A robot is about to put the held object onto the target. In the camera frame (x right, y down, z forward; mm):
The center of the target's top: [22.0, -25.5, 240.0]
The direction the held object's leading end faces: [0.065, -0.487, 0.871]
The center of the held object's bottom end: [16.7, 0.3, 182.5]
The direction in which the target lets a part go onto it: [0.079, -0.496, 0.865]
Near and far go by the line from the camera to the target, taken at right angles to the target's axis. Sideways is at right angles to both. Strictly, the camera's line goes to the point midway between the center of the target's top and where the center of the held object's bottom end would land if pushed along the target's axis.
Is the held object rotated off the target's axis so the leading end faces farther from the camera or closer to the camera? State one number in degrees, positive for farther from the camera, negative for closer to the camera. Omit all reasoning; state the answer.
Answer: 1

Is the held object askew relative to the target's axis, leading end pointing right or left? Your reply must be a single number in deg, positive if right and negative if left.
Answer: -1

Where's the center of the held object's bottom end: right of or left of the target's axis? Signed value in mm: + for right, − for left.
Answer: -0.1

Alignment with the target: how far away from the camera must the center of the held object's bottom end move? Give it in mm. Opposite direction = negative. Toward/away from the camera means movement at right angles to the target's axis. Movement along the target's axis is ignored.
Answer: 6.3
